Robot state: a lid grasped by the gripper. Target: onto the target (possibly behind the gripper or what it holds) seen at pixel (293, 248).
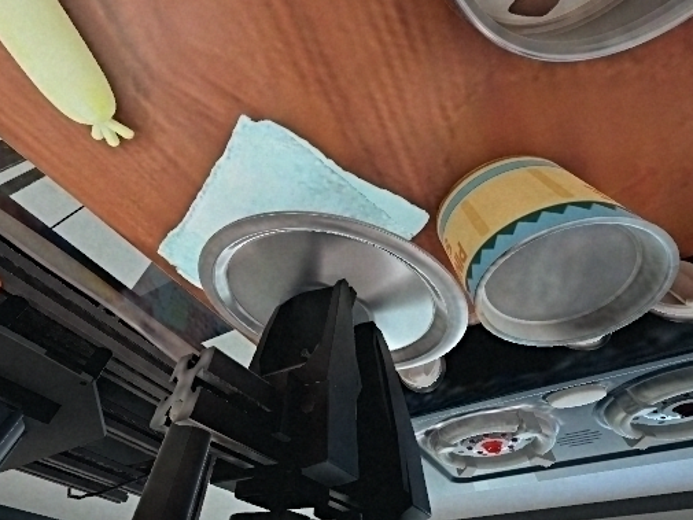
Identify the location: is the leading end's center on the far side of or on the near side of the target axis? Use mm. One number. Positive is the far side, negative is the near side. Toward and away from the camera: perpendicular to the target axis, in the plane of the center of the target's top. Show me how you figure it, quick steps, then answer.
Leading end at [325, 303], target at [293, 248]
Gap along the axis ≈ 45.4 mm
Pushed straight on, it lands at [326, 232]
Its miss has a component of 18.9 px to the near side
Scale that way ≈ 1.45 px/mm
Offset = 18.9 / 1.45 = 13.0 mm
Answer: -13.0
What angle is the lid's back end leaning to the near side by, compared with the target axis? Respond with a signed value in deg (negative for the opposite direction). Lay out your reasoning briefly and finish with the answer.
Leading end at [325, 303]
10 mm back along its center line: [320, 327]
If it were straight, that would be at [325, 326]
The difference has a component of 2.5 px to the far side
At about 1.7 px/mm, that's 2.5 / 1.7 = 1.5 mm
Its back end leans asin(1.5 / 10) = 9° that way, so its leading end points to the near side
Answer: -9
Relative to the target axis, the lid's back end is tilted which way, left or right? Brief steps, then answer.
Leading end at [325, 303]
10 mm back along its center line: [320, 327]
If it were straight, that would be at [325, 326]
The difference has a component of 4.7 px left
At about 2.74 px/mm, that's 4.7 / 2.74 = 1.7 mm
Its back end leans asin(1.7 / 10) = 10° that way, so its leading end points right
Answer: left
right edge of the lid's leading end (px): [435, 329]
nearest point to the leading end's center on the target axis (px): [281, 321]
